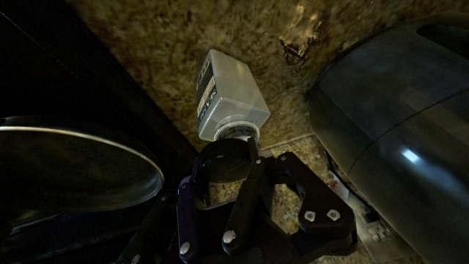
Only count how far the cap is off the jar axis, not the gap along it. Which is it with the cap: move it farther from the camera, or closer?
Move it farther from the camera, 13 mm.
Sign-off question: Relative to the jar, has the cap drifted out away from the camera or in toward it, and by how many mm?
In toward the camera, 13 mm
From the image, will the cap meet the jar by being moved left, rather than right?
No
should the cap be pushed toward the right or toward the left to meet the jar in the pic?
toward the right
